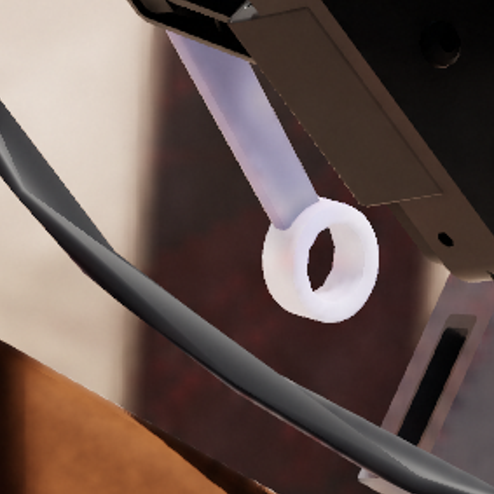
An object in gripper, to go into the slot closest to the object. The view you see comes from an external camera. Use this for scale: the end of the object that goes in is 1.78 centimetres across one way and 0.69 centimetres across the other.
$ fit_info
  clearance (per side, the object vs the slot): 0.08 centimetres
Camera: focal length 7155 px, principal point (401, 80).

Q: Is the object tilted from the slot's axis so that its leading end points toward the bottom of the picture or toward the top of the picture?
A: Down

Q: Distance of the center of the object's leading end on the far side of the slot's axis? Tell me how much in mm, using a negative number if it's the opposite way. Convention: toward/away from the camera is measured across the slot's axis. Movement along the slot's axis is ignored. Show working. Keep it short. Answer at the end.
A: Leading end at (346, 305), slot at (431, 387)
Gap along the axis ≈ 15.1 mm
Pushed straight in, it lands at (431, 352)
Its miss has a component of 16.6 px to the far side
Scale that way ≈ 2.63 px/mm
Offset = 16.6 / 2.63 = 6.3 mm
Answer: 6.3

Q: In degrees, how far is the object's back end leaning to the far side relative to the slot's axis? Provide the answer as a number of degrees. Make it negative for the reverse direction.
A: -15

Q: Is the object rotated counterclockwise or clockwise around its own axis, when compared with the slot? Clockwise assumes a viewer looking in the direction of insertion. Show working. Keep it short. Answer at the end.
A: Across its leading end, its midline runs from (327, 327) to (365, 283)
Matched to the slot, that would run from (324, 326) to (368, 284)
So it's rolled about 8° counterclockwise
Answer: Counterclockwise

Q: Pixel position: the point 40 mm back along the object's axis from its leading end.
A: (232, 93)

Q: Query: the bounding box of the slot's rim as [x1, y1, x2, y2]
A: [391, 326, 470, 447]

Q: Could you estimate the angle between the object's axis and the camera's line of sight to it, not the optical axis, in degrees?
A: 58°

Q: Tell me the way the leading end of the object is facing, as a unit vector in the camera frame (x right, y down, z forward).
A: [0.40, 0.76, 0.51]

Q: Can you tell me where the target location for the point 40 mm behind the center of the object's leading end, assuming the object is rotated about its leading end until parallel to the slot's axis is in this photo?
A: (117, 177)
